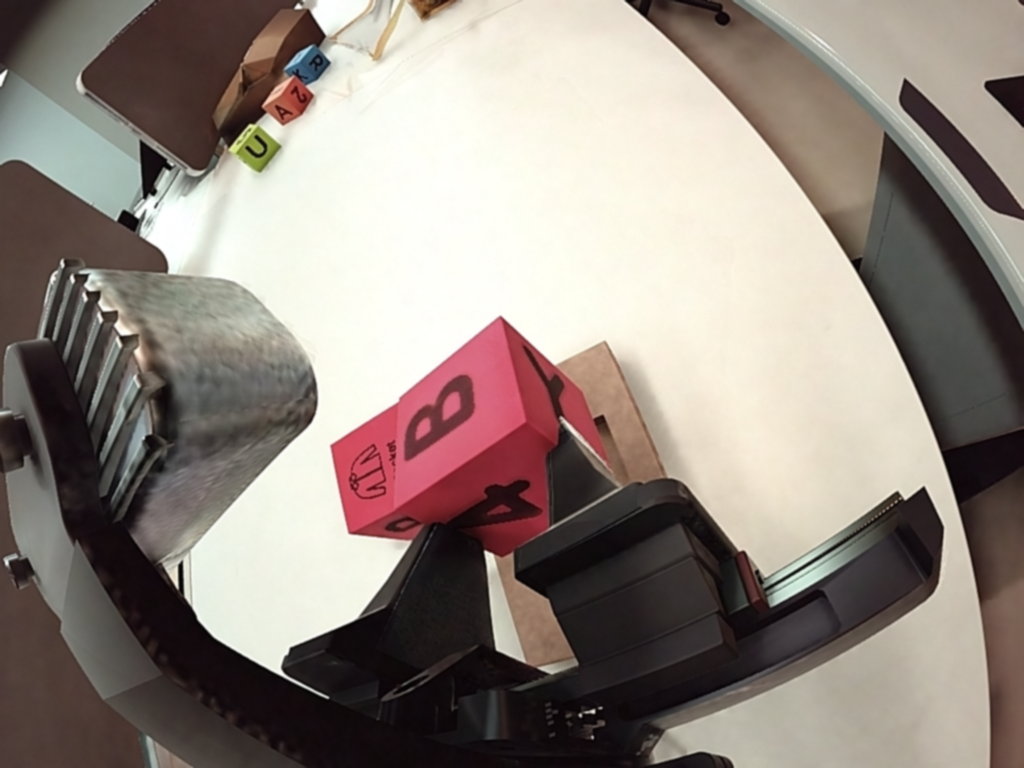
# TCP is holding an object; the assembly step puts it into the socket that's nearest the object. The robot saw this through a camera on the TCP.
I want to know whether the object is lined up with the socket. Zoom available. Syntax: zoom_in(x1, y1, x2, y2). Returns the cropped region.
zoom_in(400, 330, 750, 680)
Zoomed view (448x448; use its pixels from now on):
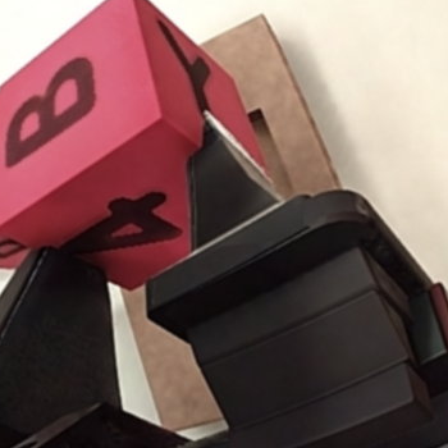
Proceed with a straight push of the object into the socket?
Not yet. Tilt the object's back end 8° toward the bottom of the picture and 22° to the near side, pivoting on its leading end. Twist it 4° clockwise, as seen from its back end. Shift the object 5 mm toward the bottom of the picture. Then guide it straight in.
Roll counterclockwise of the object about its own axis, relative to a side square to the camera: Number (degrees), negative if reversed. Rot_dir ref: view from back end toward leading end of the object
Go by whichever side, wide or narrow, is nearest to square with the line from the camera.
-33
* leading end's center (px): [185, 182]
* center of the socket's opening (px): [215, 210]
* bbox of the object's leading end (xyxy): [112, 78, 282, 292]
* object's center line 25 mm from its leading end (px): [129, 144]
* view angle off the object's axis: 46°
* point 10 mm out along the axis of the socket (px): [206, 207]
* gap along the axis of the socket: 35 mm
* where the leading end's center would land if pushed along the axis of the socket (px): [221, 198]
